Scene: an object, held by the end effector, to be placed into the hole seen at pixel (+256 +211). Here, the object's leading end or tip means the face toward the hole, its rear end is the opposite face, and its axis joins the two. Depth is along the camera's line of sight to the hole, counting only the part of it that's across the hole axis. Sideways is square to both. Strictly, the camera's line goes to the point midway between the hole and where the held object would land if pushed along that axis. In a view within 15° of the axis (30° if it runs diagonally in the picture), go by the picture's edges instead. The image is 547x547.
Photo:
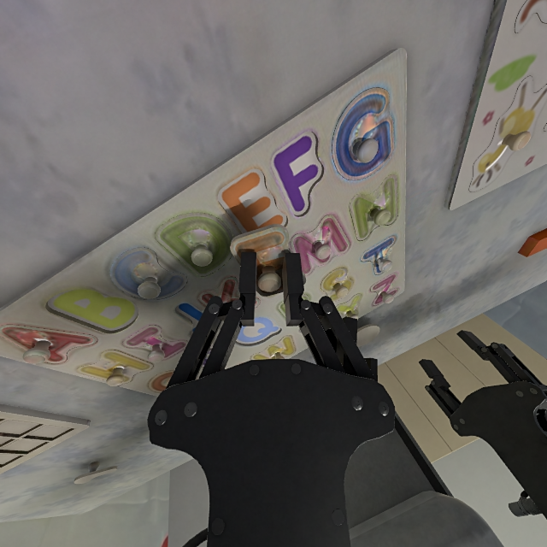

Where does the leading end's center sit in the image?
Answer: (270, 262)

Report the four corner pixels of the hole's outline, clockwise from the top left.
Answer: (212, 195), (257, 162), (291, 224), (254, 248)

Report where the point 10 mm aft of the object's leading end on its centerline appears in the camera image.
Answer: (271, 275)

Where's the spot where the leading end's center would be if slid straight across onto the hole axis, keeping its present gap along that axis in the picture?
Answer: (273, 238)

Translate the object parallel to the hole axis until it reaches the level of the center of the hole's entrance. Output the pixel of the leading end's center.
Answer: (254, 232)

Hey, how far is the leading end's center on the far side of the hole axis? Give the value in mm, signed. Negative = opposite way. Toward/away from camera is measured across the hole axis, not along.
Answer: 13.0

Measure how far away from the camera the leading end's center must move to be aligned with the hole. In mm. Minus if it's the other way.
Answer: -13.0

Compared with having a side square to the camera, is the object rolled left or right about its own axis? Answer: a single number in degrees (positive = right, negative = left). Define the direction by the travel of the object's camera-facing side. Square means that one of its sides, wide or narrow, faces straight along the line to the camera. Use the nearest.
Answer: -18

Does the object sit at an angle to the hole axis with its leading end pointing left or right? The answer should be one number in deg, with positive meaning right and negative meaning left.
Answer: 15

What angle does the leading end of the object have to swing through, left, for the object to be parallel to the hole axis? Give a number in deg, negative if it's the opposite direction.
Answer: 15

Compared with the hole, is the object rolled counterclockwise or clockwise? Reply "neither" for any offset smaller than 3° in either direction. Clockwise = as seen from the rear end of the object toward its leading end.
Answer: Clockwise

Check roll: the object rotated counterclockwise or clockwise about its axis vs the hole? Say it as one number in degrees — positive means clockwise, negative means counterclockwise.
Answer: 8

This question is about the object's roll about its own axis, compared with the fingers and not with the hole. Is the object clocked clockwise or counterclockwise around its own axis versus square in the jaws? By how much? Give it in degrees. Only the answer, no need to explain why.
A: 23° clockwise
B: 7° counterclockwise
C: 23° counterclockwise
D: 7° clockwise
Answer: C
